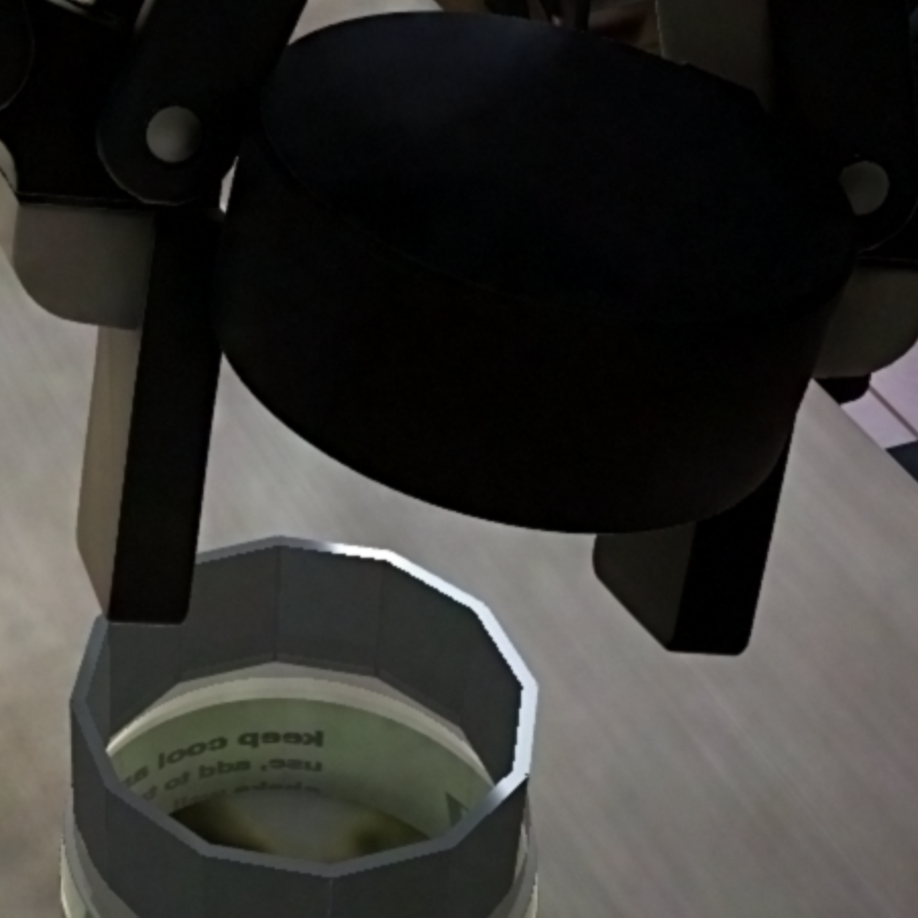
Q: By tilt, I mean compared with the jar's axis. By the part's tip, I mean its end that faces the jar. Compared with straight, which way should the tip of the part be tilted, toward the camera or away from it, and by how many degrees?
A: Away from the camera, 4°

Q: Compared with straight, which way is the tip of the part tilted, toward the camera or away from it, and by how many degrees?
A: Toward the camera, 4°

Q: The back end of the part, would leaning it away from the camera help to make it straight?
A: No

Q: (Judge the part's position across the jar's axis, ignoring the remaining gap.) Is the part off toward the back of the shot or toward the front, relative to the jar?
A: Toward the back

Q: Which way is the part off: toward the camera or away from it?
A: Away from the camera, 7 mm.

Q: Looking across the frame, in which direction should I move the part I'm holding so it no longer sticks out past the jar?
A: To the left.

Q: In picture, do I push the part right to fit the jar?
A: No

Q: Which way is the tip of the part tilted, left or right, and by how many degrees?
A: Left, 9 degrees

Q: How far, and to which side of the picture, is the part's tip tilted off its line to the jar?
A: 9° to the left
